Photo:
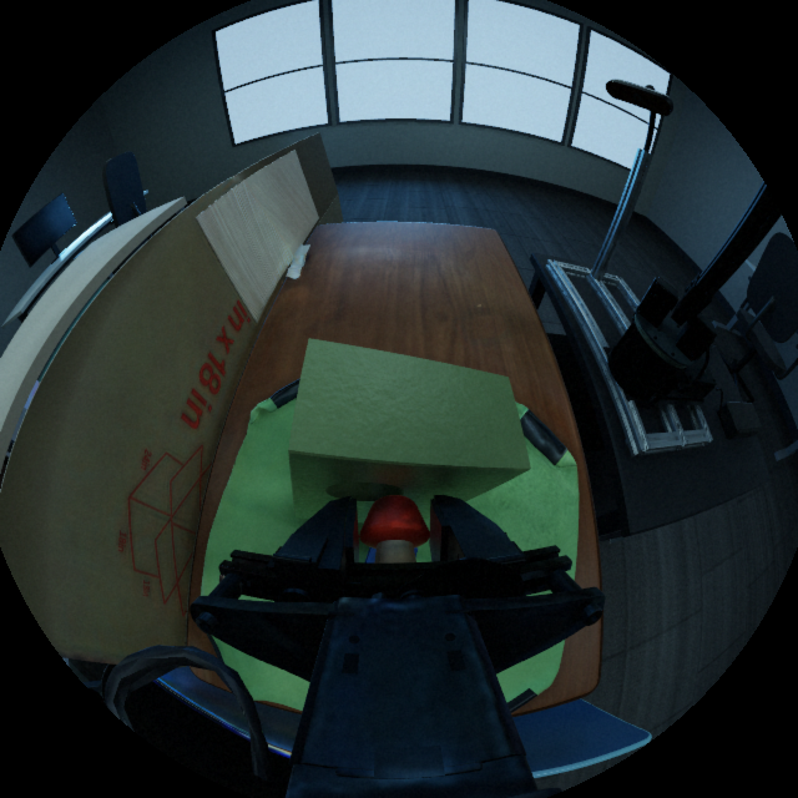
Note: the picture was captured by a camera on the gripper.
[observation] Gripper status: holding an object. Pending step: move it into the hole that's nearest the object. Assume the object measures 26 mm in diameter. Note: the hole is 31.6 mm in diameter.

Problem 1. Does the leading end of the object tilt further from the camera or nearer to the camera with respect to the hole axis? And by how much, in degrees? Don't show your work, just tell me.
Further, 15°
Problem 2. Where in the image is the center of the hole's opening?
(364, 493)
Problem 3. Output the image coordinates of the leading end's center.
(393, 500)
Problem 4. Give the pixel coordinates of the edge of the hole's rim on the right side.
(404, 492)
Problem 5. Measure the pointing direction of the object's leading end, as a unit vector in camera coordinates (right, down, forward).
[-0.03, -0.68, 0.73]
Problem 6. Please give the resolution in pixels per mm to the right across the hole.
2.5
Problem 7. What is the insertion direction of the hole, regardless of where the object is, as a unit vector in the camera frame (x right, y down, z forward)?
[-0.03, -0.85, 0.53]
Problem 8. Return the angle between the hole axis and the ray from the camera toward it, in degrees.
76°
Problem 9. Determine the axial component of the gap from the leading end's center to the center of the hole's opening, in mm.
3.3 mm
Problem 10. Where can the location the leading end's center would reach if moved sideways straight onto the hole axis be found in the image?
(364, 501)
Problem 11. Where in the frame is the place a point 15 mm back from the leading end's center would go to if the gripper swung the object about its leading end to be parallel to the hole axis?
(394, 537)
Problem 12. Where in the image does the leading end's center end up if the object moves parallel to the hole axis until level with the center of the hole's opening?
(393, 492)
